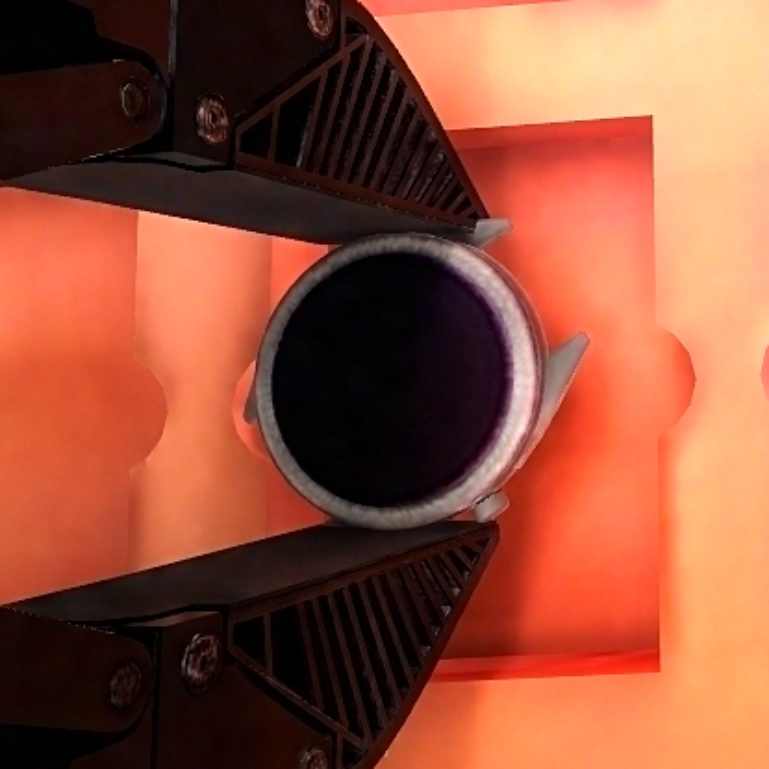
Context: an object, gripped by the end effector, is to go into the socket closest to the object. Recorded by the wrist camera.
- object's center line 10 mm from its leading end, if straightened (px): [389, 379]
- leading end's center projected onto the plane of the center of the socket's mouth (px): [427, 377]
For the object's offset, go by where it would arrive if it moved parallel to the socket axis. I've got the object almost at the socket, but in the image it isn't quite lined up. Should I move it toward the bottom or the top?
bottom
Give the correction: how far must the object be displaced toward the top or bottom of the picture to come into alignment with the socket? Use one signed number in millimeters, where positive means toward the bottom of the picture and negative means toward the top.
+3.4 mm
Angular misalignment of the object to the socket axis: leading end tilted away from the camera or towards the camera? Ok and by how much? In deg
0 deg
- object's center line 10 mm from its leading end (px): [390, 378]
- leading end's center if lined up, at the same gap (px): [456, 399]
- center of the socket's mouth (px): [461, 398]
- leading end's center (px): [422, 377]
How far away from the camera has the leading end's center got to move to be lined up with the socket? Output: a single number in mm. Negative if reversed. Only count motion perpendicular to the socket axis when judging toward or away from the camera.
-5.1
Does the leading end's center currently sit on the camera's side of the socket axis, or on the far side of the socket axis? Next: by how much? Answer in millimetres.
far side, 5.1 mm
